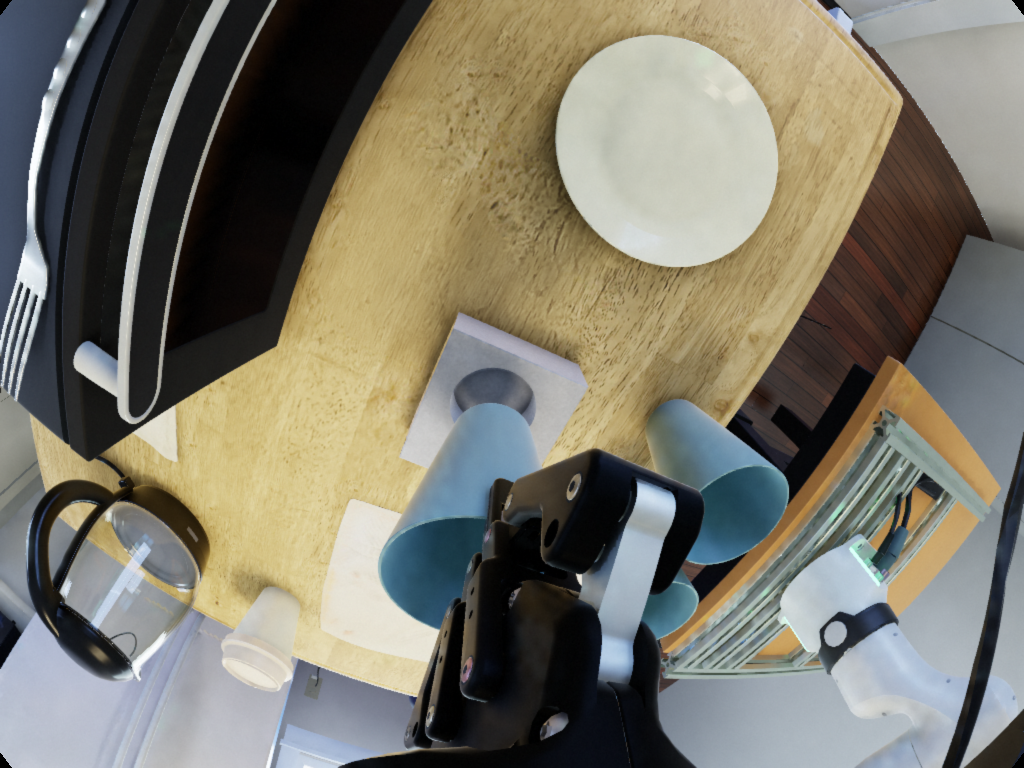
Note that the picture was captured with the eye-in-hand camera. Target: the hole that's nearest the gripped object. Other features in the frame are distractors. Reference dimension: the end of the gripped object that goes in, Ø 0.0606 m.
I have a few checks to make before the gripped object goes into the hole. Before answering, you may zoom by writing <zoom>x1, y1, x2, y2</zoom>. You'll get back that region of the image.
<zoom>380, 290, 650, 560</zoom>
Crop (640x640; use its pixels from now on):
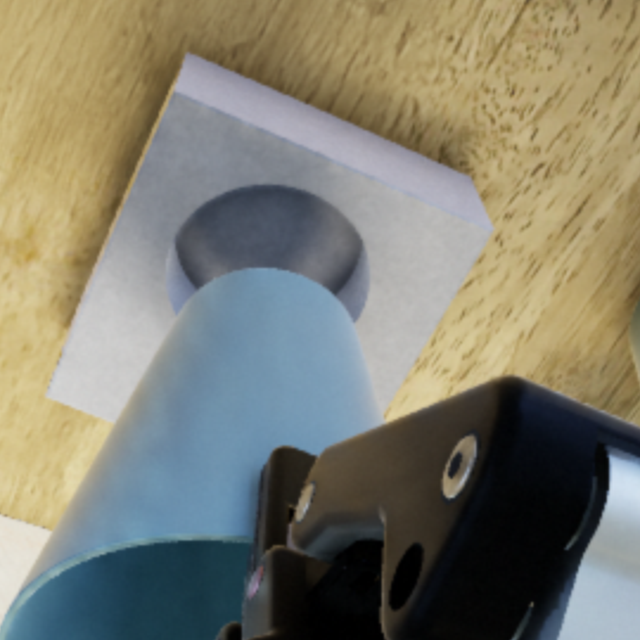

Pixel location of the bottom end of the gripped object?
[265, 347]

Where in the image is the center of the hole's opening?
[267, 279]

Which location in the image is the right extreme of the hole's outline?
[370, 281]

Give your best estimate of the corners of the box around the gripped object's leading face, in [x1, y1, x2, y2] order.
[174, 265, 357, 421]

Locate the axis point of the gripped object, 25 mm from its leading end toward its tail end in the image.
[259, 397]

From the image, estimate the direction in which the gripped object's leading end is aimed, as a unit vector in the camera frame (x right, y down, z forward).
[0.02, -0.42, 0.91]

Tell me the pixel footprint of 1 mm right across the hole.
3.4

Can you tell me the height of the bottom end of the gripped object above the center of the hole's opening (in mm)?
22

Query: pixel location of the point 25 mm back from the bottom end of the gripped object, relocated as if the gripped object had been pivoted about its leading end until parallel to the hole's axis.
[264, 396]

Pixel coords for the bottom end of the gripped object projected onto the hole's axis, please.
[267, 316]

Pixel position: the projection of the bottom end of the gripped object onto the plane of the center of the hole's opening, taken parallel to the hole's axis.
[266, 308]

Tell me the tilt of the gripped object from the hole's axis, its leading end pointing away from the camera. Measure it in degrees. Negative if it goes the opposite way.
-1

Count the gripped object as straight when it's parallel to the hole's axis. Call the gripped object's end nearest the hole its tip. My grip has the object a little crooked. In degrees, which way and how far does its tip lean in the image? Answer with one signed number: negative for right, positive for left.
-3°

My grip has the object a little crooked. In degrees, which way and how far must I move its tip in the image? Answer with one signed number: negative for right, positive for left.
3°

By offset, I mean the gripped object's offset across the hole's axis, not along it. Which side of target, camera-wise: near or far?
Far.

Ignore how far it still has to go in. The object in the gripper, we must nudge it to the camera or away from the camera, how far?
To the camera, 10 mm.

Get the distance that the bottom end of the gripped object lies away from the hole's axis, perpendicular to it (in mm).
10
